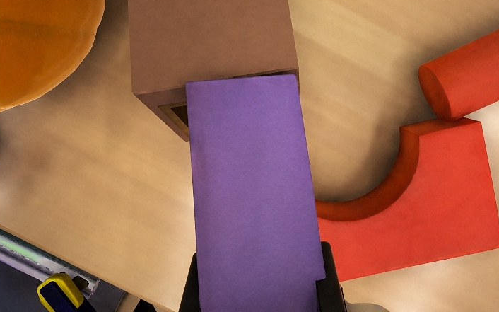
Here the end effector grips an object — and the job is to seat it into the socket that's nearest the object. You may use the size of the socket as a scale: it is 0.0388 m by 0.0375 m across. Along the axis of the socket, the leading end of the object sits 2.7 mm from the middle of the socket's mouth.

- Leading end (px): [239, 99]
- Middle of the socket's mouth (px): [226, 116]
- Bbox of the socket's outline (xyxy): [169, 92, 273, 135]
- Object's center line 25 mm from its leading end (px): [246, 164]
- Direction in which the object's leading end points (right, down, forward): [-0.12, -0.95, 0.28]
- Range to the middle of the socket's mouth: 18.2 cm
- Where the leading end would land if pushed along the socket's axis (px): [238, 92]

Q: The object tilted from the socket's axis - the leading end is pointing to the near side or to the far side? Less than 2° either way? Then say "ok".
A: ok

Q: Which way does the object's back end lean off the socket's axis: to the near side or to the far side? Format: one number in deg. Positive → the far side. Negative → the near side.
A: -1

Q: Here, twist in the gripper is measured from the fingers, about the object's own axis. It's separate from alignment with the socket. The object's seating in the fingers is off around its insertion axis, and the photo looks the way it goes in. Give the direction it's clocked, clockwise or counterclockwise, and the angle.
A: clockwise, 9°

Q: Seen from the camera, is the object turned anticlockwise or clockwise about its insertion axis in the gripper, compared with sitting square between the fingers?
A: Clockwise

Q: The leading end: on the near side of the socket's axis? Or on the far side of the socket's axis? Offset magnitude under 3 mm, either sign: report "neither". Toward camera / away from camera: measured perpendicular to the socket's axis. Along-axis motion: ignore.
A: Near side

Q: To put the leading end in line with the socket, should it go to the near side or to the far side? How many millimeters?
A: 25 mm to the far side

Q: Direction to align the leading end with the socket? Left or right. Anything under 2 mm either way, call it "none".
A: Left

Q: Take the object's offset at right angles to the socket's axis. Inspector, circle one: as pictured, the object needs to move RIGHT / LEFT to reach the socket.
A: Left

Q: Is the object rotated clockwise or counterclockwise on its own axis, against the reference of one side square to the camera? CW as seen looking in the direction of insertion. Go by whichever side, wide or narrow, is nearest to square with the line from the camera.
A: Clockwise

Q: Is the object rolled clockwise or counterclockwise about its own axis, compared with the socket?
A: Clockwise

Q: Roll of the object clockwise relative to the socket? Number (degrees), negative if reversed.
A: 11

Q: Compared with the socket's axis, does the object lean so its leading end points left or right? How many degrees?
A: 0°
